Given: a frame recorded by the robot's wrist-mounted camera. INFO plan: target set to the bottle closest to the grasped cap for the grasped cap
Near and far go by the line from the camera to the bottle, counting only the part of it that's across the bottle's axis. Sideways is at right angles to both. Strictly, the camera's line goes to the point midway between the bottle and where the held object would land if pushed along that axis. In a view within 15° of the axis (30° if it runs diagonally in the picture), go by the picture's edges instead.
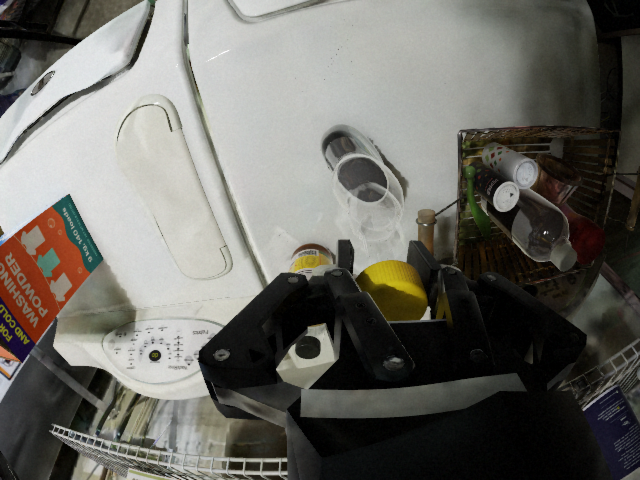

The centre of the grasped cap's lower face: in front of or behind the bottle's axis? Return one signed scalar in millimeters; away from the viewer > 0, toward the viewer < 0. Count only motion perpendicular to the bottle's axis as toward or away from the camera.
-8
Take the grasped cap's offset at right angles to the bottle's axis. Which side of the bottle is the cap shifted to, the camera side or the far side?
The camera side, 8 mm.
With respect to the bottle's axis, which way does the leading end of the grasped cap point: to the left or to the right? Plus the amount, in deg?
0°
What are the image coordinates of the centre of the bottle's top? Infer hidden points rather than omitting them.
(385, 245)
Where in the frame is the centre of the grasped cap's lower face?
(386, 288)
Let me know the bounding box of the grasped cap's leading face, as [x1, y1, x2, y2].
[352, 259, 420, 312]
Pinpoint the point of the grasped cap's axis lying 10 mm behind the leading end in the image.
(390, 301)
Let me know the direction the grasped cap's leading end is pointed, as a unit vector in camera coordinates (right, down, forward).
[0.01, -0.51, 0.86]
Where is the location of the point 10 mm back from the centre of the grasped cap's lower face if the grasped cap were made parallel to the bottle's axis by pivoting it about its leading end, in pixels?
(390, 301)
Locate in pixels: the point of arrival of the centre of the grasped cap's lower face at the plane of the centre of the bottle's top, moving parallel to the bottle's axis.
(372, 239)
